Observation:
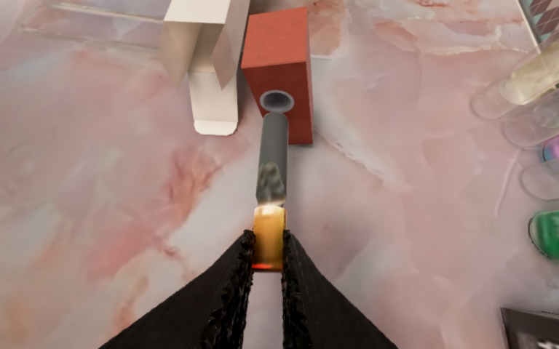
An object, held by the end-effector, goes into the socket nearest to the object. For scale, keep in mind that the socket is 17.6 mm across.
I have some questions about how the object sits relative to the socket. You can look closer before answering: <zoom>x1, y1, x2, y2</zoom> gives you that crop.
<zoom>200, 60, 380, 240</zoom>
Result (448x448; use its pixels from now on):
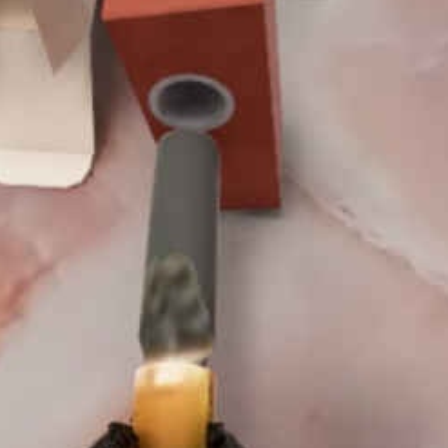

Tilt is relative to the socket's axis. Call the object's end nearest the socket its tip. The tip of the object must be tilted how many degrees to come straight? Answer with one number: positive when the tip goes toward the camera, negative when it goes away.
+7°

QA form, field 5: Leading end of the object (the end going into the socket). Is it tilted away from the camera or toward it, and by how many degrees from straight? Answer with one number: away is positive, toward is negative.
7°
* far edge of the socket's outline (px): (189, 126)
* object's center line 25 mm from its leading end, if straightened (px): (180, 239)
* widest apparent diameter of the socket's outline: 70 px
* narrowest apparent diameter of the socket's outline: 46 px
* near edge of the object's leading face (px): (189, 127)
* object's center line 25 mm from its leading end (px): (182, 233)

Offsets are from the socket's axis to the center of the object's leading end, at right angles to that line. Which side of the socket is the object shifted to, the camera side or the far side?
The far side, 3.6 mm.

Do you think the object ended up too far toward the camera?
No
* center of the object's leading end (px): (187, 150)
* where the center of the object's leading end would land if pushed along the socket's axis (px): (190, 114)
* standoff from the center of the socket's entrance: 11.1 mm

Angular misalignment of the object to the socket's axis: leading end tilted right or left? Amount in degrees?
1° left
